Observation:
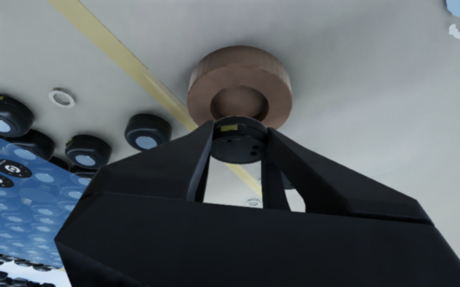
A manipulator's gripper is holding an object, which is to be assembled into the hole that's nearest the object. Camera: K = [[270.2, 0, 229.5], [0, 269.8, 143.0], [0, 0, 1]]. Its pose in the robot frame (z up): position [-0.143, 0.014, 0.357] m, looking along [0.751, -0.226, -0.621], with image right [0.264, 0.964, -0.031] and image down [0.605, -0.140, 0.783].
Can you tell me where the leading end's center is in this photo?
[238, 128]
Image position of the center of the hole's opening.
[239, 108]
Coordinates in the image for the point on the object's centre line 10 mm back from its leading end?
[237, 146]
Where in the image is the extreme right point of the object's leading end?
[265, 129]
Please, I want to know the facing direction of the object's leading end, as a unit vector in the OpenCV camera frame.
[0.06, -0.87, 0.48]
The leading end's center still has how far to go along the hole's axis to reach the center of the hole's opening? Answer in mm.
16.1 mm
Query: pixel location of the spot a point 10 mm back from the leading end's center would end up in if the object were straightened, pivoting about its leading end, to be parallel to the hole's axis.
[238, 144]
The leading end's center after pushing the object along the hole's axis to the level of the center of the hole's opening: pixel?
[239, 105]
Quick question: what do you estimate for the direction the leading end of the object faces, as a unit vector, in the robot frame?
[-0.15, 0.07, -0.99]
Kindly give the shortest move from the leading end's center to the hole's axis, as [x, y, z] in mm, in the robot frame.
[2.2, -0.5, 0.0]
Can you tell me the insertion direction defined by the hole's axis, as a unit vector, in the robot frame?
[0.00, 0.00, -1.00]
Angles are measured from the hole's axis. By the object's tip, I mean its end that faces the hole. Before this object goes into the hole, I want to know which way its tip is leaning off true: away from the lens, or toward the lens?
Toward the lens
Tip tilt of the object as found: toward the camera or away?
As found, the tip is tilted 9.3° toward the camera.
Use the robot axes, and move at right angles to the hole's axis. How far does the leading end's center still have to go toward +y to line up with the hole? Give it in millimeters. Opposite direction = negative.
-0.5
